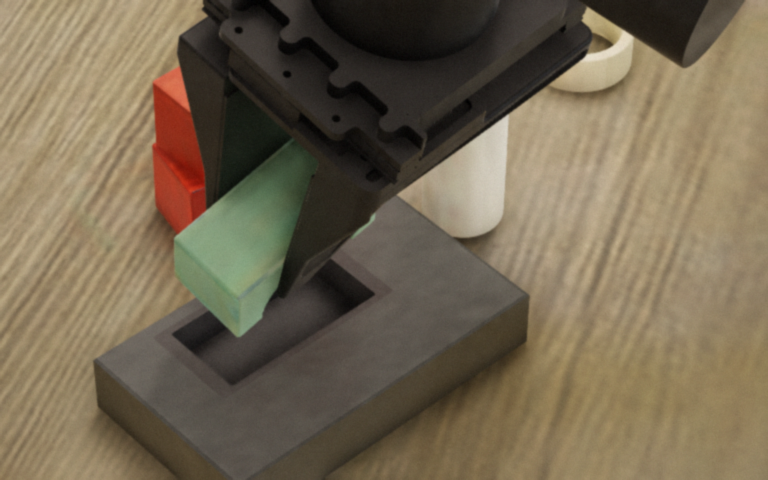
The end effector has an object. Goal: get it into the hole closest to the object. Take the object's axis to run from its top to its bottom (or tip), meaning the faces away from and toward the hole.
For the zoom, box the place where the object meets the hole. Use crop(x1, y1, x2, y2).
crop(70, 50, 500, 480)
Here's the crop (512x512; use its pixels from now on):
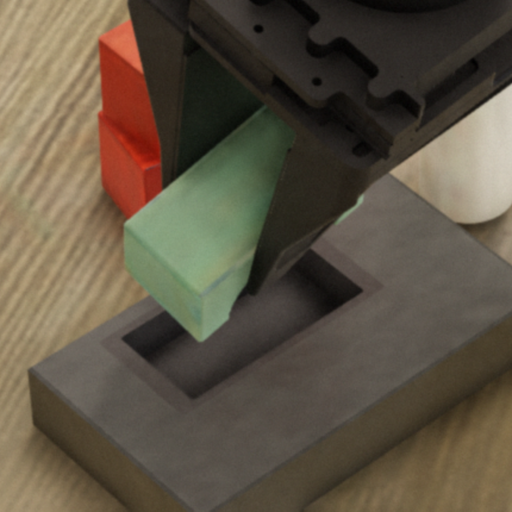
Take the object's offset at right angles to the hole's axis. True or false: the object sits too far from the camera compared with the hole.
True
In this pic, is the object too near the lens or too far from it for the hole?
Too far
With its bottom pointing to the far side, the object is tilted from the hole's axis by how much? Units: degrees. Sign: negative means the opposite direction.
+21
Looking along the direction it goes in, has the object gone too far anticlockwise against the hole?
Yes
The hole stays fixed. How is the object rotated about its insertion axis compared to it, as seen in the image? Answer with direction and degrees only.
counterclockwise 3 degrees
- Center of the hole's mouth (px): (243, 314)
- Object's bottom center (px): (244, 235)
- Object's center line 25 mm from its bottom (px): (245, 195)
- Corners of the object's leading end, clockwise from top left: (123, 269), (287, 130), (364, 202), (200, 344)
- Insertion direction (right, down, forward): [-0.01, 0.72, 0.69]
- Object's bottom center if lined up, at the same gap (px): (241, 238)
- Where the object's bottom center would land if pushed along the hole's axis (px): (246, 311)
